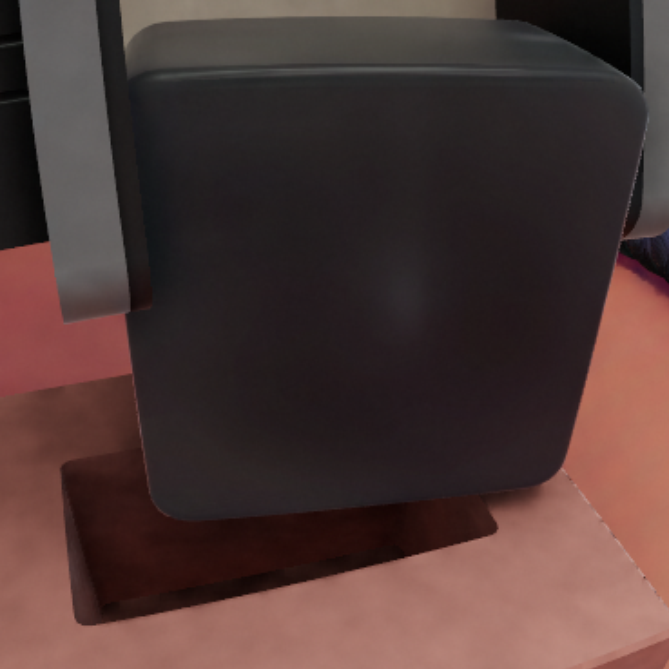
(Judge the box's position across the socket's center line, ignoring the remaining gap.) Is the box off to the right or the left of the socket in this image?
The right

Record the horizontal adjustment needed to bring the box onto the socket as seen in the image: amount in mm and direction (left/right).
8.3 mm left

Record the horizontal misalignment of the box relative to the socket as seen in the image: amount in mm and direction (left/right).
8.3 mm right

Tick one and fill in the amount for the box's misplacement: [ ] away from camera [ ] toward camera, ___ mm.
Away from camera, 7.1 mm

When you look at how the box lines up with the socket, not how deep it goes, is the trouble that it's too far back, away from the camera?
Yes

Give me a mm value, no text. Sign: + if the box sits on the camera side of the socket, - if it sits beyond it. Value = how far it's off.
-7.1

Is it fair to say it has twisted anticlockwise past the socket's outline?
No

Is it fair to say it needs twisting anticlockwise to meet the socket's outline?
Yes

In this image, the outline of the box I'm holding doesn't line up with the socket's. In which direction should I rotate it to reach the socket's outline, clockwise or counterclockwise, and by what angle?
Counterclockwise, 8°.

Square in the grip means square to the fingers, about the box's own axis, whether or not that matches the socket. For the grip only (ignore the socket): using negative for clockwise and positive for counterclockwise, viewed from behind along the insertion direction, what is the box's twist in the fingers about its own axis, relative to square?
-11°
